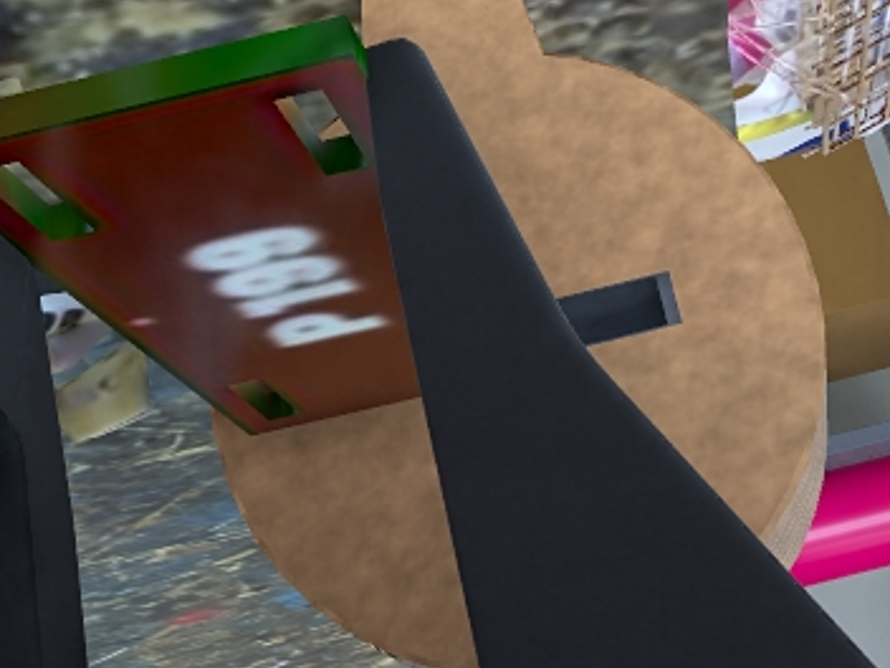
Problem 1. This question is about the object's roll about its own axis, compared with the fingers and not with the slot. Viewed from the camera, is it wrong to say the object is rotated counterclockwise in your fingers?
Yes

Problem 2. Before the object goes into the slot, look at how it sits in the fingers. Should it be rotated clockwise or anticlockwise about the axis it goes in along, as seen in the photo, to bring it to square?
It should be rotated anticlockwise.

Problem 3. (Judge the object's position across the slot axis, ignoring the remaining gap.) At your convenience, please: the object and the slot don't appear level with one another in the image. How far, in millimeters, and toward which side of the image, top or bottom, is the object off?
Toward the bottom, 5 mm

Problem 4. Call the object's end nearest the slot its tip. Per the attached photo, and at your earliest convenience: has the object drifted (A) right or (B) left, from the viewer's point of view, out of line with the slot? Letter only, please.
B

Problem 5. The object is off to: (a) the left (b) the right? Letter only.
a

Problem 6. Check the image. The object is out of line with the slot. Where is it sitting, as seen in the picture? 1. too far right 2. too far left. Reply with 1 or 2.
2
